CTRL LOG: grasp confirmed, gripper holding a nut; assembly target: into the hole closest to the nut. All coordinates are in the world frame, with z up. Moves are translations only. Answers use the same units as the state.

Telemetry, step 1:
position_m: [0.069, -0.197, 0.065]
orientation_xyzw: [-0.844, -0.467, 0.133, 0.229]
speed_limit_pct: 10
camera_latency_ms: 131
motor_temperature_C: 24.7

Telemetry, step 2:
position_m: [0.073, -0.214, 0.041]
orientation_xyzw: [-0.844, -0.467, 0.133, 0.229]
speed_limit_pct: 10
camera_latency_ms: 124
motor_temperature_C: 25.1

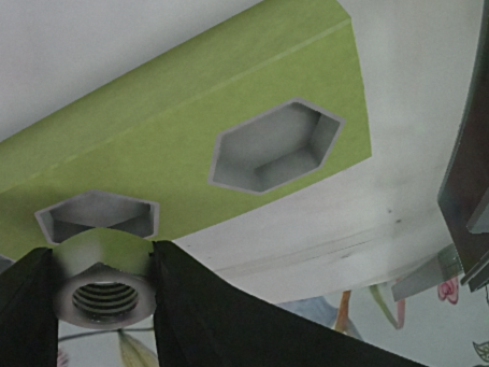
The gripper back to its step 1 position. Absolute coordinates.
[0.069, -0.197, 0.065]

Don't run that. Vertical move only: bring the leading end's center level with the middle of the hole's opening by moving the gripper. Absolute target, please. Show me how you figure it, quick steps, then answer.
Now at [0.073, -0.214, 0.041]
Move by [0.000, 0.000, -0.011]
x: 0.073 + 0.000 = 0.073
y: -0.214 + 0.000 = -0.214
z: 0.041 - 0.011 = 0.030
So: [0.073, -0.214, 0.030]

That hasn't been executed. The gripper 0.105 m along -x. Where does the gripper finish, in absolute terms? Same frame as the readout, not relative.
[-0.032, -0.214, 0.041]
